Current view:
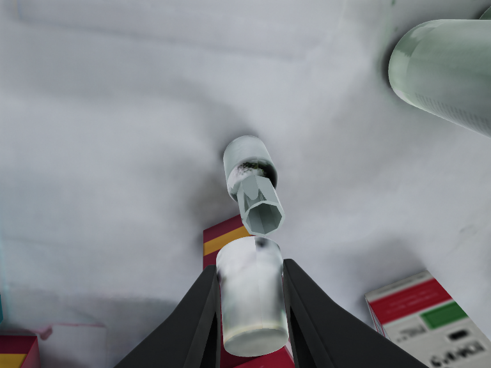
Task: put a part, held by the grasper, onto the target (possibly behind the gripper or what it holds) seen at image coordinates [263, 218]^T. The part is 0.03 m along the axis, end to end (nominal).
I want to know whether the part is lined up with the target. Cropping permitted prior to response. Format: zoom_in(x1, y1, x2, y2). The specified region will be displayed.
zoom_in(100, 118, 350, 368)
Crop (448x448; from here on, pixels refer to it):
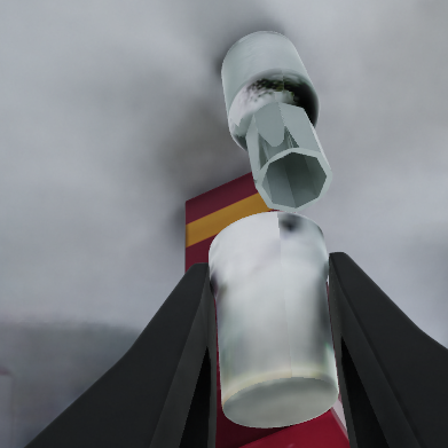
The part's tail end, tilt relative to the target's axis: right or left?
left
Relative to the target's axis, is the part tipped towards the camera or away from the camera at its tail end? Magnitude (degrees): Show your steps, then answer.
If it were straight, the part would be seen about 38° from end-on
It's seen about 54° from end-on
Its tail end leans 54 - 38 = 16° away from the camera, so its leading end points towards the camera
Answer: away, 16°
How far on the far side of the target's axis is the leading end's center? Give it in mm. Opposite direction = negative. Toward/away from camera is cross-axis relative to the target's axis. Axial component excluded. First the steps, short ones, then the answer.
Leading end at (266, 245), target at (294, 180)
Gap along the axis ≈ 22.3 mm
Pushed straight on, it lands at (254, 182)
Its miss has a component of 7.3 px towards the camera
Scale that way ≈ 3.87 px/mm
Offset = 7.3 / 3.87 = 1.9 mm
Answer: -1.9
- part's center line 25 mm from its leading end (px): (277, 376)
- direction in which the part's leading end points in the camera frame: [-0.07, -0.68, 0.73]
